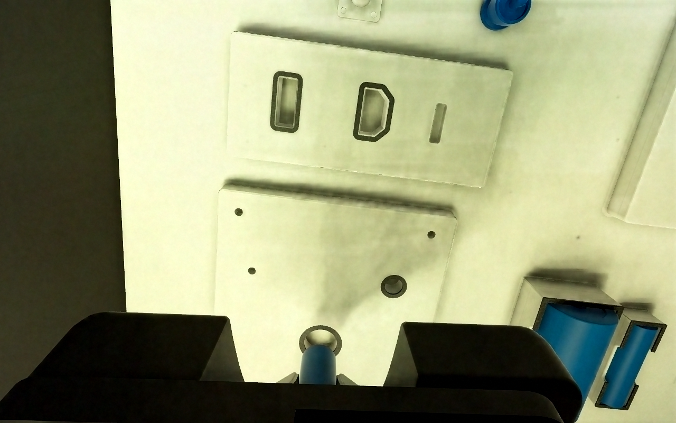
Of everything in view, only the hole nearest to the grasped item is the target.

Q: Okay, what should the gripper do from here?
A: Tilt the grasped item's rear end 8° away from the viewer, pivoting on its leading end. Move the grasped item 5.5 mm away from the viewer. Then guide it straight in.
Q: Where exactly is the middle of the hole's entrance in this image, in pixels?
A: (320, 343)
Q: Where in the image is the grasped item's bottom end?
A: (318, 359)
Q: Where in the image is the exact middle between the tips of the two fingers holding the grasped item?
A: (315, 382)
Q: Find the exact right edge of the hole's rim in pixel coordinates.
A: (337, 344)
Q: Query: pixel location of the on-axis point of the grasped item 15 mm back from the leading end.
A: (317, 379)
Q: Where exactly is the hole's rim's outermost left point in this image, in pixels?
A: (303, 342)
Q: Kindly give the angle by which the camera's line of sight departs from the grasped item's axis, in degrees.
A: 32°
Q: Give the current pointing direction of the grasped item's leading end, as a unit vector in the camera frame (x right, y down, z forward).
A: [-0.02, -0.18, 0.98]
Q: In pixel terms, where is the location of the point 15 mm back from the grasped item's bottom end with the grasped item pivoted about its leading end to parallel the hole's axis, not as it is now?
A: (317, 383)
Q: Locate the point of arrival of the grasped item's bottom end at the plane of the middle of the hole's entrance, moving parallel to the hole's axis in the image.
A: (320, 334)
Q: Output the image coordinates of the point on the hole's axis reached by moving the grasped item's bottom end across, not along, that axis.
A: (318, 369)
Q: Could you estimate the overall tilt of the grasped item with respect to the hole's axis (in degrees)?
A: 8°
